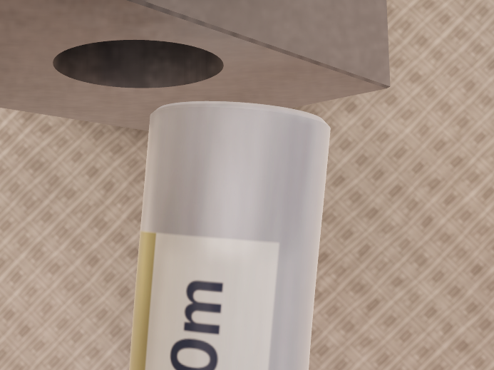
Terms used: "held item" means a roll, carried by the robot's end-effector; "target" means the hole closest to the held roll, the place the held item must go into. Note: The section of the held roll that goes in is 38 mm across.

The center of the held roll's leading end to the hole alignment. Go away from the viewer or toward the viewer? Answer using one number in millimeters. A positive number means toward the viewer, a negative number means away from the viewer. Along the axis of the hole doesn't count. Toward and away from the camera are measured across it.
-14.3
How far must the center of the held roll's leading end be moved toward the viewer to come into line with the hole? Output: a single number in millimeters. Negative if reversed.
-14.3
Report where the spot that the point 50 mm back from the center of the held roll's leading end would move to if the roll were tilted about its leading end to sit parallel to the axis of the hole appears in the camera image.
(246, 357)
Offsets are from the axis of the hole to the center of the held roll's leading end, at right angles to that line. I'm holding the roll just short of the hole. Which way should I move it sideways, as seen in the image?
Left.
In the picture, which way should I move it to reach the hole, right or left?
left
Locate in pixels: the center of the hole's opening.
(139, 67)
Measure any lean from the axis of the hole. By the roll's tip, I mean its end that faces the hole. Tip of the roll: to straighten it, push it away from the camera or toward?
Away
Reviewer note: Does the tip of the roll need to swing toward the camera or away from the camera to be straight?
The tip needs to swing 2.6° away from the camera.
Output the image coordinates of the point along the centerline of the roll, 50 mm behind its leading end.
(222, 355)
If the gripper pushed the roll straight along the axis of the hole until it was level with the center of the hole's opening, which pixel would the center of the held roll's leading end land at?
(238, 46)
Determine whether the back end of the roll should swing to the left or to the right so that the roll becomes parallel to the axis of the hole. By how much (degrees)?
Right, 5.6°
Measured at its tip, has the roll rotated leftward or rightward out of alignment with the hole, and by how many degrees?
Rightward, 5.6°
